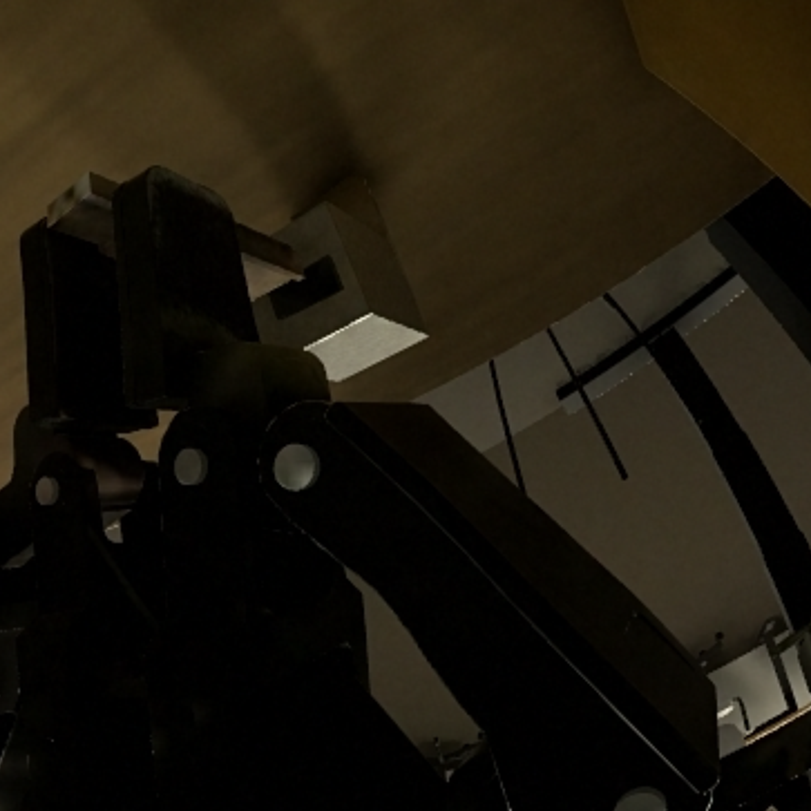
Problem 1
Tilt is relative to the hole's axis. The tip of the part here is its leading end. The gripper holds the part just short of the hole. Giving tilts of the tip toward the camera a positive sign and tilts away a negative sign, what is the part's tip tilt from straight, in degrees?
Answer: +7°
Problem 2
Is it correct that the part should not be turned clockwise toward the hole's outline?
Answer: Yes
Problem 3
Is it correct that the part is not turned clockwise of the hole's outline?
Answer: No
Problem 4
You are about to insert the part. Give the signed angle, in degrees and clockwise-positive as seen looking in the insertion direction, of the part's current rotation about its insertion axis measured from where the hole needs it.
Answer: +4°
